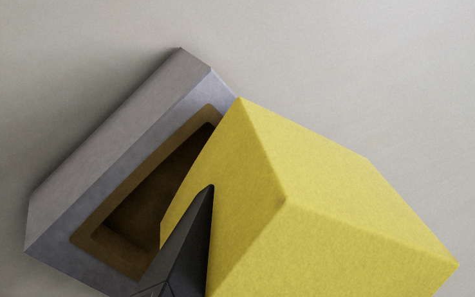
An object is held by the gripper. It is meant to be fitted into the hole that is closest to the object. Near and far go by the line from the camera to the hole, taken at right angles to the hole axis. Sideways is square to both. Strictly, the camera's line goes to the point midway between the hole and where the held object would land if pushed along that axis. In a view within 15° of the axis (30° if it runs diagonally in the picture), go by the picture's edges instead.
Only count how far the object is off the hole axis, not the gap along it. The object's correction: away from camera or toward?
Away from the camera.
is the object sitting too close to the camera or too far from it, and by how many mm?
too close to the camera, 2 mm
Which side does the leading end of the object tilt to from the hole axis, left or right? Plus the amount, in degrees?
Right, 14 degrees
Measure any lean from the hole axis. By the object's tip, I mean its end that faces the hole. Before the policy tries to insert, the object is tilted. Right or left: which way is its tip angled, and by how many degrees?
Right, 14 degrees
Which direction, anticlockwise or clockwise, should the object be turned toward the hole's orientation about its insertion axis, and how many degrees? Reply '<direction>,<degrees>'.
clockwise,21
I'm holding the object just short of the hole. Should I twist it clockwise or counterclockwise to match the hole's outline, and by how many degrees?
Clockwise, 21 degrees.
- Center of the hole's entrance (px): [201, 219]
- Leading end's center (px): [263, 190]
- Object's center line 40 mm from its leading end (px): [293, 267]
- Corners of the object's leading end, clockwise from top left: [234, 91], [369, 158], [285, 264], [156, 223]
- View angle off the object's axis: 38 degrees
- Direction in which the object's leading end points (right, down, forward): [-0.18, -0.48, 0.86]
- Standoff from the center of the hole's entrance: 11 mm
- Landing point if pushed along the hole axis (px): [252, 177]
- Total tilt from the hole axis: 14 degrees
